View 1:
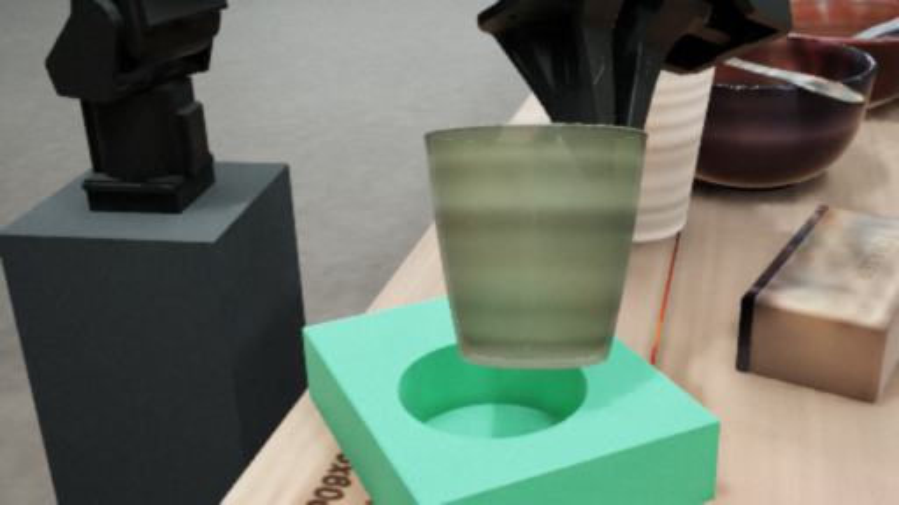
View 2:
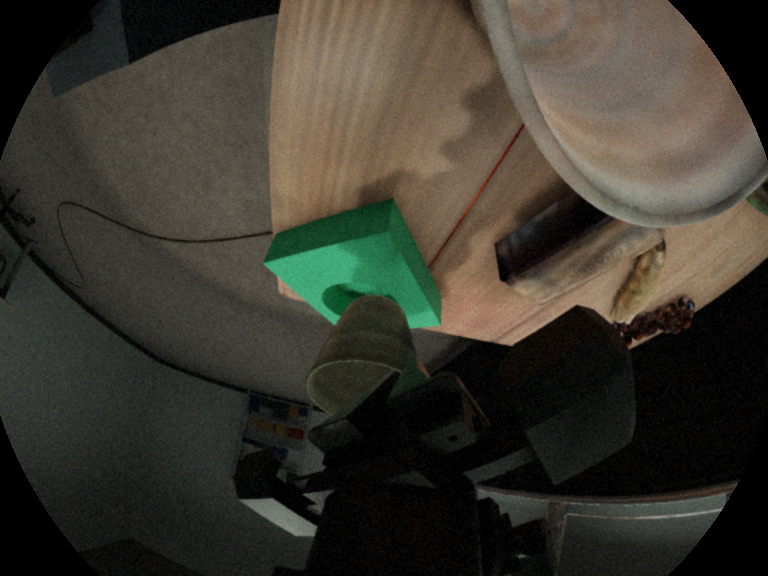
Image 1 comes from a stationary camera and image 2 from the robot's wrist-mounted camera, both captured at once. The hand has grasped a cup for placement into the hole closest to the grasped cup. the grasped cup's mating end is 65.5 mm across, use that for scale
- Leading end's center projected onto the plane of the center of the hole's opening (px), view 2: [376, 307]
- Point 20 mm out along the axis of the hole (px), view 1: [491, 337]
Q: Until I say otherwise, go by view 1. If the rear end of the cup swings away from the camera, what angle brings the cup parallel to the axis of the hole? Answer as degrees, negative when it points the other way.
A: -23
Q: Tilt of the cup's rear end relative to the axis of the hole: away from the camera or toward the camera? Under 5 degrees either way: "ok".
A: Away
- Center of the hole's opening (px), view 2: [359, 304]
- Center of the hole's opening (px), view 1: [492, 384]
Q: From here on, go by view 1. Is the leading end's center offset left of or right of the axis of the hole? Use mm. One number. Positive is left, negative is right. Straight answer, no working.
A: -15
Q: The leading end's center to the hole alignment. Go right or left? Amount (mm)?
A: 15 mm left
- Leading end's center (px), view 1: [533, 360]
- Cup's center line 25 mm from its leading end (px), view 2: [372, 338]
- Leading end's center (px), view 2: [375, 318]
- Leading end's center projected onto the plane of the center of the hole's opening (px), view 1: [534, 386]
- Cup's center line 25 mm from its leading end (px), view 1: [534, 291]
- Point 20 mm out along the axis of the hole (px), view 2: [356, 325]
